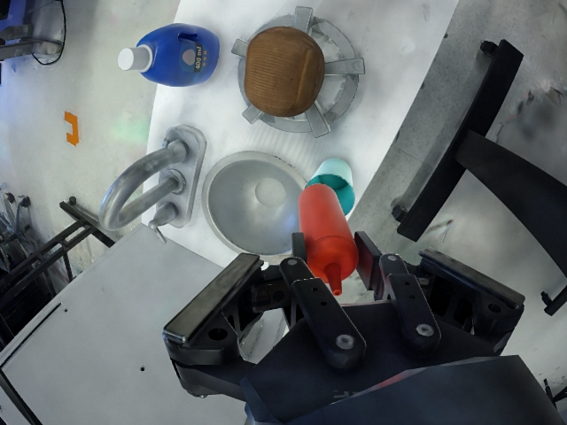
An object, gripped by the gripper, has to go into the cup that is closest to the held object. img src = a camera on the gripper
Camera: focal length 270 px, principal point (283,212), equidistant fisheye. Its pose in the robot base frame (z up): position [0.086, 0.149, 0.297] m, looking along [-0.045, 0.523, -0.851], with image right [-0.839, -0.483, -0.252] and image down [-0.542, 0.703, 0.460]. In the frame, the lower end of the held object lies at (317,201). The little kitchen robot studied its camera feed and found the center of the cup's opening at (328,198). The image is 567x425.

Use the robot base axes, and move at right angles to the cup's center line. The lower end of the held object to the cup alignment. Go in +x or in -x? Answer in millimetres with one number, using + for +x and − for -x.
-9
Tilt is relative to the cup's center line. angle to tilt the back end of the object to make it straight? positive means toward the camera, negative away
-4°
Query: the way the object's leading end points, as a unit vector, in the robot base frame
[0.19, 0.13, -0.97]
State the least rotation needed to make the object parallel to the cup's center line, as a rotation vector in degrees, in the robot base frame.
[-8, 11, 0]
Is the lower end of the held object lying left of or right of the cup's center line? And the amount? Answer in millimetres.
9 mm left
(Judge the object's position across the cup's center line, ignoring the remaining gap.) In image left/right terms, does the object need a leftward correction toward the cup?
No
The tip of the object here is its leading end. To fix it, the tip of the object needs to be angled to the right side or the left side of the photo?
It needs to be angled to the right side.
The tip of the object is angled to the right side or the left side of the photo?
It is angled to the left side.
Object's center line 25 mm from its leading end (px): (320,214)
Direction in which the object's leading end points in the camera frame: [0.02, -0.46, 0.89]
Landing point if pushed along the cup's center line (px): (320,192)
